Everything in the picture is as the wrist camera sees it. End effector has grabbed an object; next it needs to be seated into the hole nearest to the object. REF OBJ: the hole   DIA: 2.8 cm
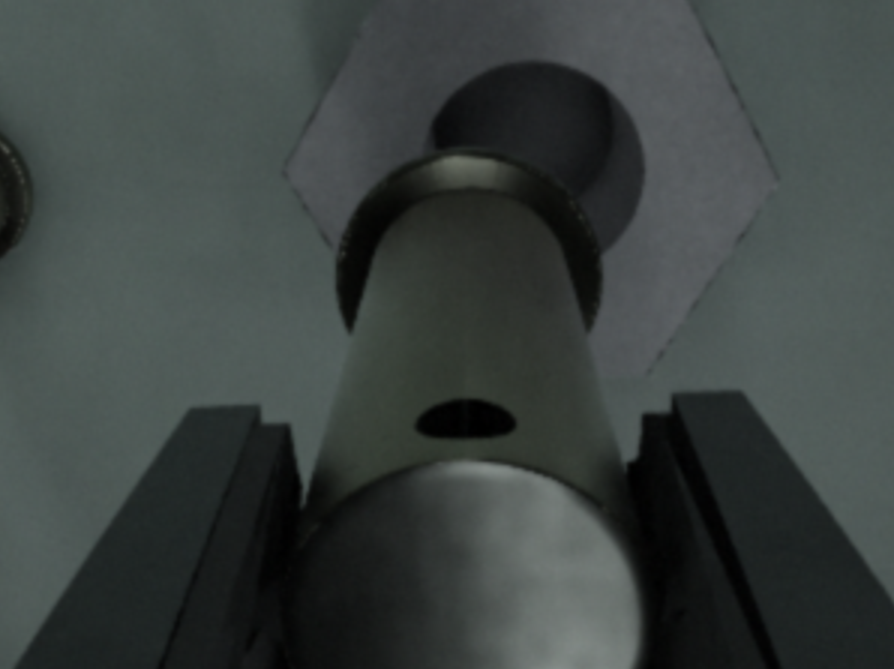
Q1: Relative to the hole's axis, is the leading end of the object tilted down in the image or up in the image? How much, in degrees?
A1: 0°
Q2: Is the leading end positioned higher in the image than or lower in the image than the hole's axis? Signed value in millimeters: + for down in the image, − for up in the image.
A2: 5.0
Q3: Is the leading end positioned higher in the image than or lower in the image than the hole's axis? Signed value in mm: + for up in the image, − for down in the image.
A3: -5.0
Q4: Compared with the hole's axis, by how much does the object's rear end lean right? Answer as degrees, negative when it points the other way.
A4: 1
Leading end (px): (469, 274)
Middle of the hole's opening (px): (533, 171)
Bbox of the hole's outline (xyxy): [421, 61, 644, 278]
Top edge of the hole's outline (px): (535, 61)
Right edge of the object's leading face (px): (599, 276)
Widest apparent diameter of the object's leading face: 261 px
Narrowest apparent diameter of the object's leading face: 248 px
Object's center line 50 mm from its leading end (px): (469, 501)
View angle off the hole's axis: 11°
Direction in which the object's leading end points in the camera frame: [0.02, -0.45, 0.89]
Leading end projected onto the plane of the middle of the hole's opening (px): (471, 209)
